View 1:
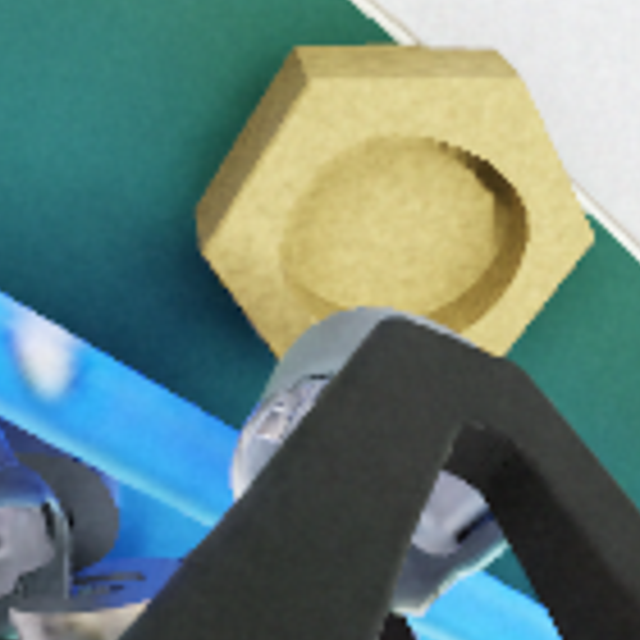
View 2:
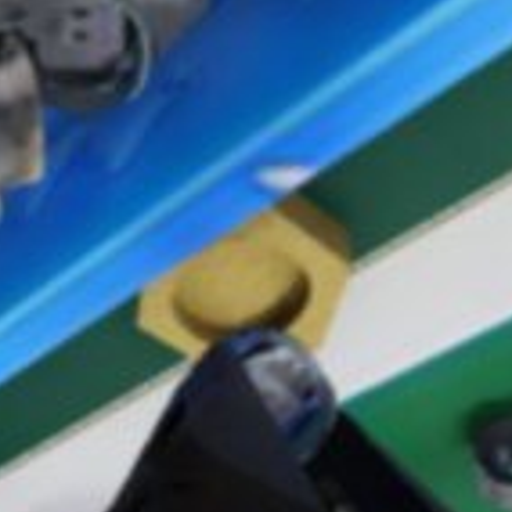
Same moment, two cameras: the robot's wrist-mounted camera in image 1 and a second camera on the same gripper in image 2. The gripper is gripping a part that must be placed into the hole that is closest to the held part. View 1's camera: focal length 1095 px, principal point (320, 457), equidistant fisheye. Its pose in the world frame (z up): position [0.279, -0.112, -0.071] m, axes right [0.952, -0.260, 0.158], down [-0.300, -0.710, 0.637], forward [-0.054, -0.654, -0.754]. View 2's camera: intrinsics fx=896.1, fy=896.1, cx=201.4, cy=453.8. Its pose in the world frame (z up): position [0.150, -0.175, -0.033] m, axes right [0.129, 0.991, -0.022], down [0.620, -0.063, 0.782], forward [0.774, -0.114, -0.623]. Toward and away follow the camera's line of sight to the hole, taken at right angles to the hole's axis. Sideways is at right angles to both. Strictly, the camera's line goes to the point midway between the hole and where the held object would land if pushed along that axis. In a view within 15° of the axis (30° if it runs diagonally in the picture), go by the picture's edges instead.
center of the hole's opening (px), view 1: (407, 246)
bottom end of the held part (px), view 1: (401, 429)
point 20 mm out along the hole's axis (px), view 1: (445, 329)
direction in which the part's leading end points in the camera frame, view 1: [0.24, -0.54, 0.81]
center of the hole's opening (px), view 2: (240, 298)
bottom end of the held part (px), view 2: (253, 393)
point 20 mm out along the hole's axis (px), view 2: (240, 359)
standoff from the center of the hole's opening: 38.3 mm
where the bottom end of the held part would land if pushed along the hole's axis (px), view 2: (250, 267)
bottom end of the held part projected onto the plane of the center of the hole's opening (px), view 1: (336, 245)

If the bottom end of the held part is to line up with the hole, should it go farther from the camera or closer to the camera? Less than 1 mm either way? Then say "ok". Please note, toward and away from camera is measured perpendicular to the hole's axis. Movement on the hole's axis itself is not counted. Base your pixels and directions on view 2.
farther

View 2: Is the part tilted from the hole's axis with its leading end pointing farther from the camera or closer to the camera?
farther

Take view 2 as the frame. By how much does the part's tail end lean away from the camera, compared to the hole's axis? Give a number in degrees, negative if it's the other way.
-21

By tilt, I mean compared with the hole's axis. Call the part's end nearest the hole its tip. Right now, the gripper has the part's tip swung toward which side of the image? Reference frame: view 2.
Left

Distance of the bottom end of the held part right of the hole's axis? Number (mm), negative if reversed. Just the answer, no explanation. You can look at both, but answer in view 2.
2.5

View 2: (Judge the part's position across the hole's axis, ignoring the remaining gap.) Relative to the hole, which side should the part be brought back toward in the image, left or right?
Left

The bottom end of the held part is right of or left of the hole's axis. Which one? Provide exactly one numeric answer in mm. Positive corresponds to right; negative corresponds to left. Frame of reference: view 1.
-8.4

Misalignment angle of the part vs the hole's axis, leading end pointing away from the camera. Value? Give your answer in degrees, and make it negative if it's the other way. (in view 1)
14

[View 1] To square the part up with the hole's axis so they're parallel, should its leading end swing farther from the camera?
no
